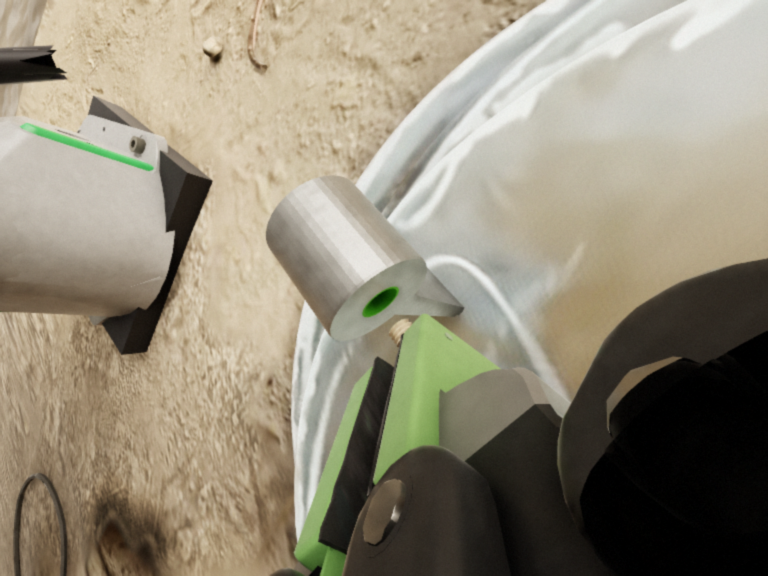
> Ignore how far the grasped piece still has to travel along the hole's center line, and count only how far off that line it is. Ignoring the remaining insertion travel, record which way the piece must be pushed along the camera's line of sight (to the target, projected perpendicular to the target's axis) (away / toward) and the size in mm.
Toward, 4.3 mm
